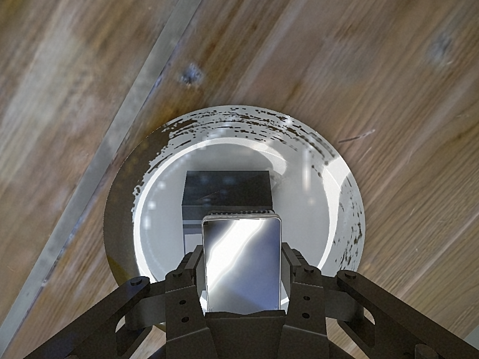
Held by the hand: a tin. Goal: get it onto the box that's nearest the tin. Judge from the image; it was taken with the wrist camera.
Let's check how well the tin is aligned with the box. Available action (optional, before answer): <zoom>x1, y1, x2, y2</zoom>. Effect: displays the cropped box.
<zoom>150, 110, 360, 320</zoom>
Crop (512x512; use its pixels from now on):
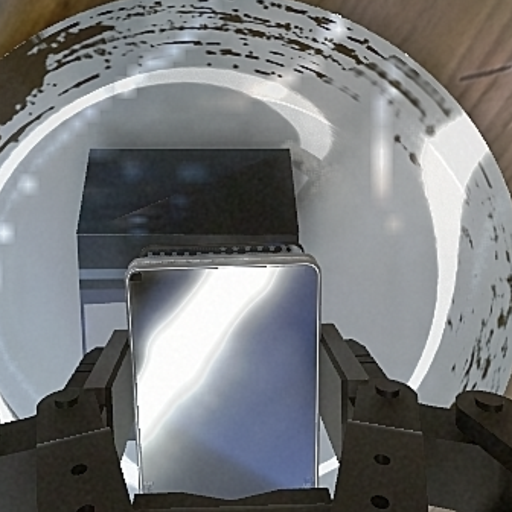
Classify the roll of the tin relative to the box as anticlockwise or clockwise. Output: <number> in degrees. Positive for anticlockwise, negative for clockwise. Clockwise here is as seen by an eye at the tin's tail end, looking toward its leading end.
2
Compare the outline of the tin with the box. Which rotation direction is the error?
Counterclockwise
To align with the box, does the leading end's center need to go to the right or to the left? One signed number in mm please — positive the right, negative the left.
-12
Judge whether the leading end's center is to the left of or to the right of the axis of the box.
right
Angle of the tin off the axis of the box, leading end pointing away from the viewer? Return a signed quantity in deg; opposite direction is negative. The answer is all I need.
-1
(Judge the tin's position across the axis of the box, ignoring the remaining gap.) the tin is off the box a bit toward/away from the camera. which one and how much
toward, 8 mm
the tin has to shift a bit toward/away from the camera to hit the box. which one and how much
away, 8 mm
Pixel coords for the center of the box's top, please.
(189, 340)
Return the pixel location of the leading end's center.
(224, 351)
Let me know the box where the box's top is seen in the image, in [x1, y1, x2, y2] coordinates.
[75, 229, 300, 442]
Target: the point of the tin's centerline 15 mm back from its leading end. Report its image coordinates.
(225, 380)
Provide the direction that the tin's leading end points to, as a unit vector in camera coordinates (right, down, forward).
[-0.01, -0.19, 0.98]
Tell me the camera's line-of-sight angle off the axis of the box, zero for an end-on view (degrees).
30 degrees
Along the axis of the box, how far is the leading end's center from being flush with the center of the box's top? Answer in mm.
21 mm
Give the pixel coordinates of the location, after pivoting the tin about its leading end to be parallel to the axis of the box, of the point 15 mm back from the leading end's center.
(226, 380)
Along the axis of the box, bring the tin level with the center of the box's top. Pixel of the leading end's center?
(222, 320)
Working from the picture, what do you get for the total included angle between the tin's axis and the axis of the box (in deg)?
1 degree
